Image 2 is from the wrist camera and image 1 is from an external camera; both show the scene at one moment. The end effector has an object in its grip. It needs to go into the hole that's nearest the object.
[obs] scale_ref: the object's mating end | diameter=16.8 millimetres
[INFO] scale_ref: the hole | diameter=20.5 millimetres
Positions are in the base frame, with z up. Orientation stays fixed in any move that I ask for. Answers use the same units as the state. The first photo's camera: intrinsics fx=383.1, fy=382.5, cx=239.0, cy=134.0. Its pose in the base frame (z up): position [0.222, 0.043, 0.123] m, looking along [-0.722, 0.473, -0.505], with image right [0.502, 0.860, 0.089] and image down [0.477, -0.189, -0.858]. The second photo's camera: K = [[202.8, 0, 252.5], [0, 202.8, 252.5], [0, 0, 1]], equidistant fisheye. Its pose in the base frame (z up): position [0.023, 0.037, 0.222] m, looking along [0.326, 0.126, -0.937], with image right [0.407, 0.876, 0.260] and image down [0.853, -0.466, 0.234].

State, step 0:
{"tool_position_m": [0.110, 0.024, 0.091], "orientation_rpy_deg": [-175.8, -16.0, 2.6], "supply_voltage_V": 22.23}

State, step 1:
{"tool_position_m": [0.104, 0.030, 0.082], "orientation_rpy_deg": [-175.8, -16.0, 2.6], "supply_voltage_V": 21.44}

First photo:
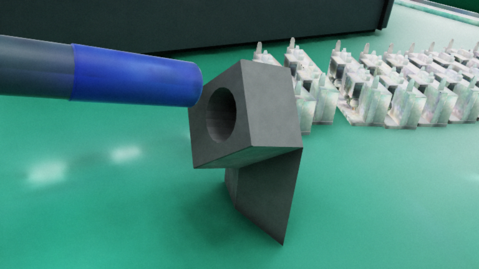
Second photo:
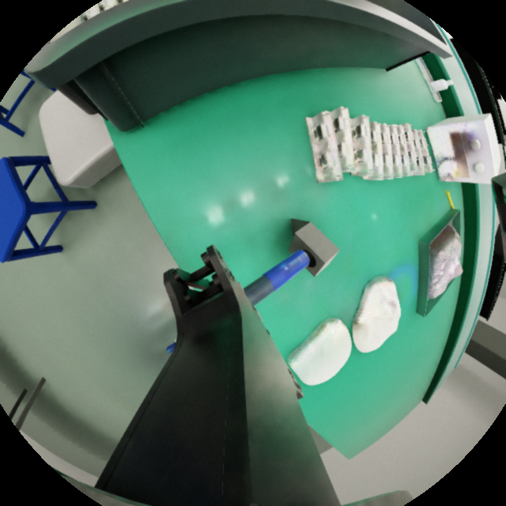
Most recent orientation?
[-175.8, -16.0, 2.6]
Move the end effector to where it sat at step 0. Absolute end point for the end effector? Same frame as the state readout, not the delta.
[0.110, 0.024, 0.091]
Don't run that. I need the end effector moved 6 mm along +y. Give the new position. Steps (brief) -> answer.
Now at [0.104, 0.030, 0.082]
Move by [0.000, 0.006, 0.000]
x: 0.104 + 0.000 = 0.104
y: 0.030 + 0.006 = 0.036
z: 0.082 + 0.000 = 0.082
So: [0.104, 0.036, 0.082]
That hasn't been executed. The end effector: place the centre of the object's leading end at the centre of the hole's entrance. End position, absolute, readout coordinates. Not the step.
[0.113, 0.037, 0.073]
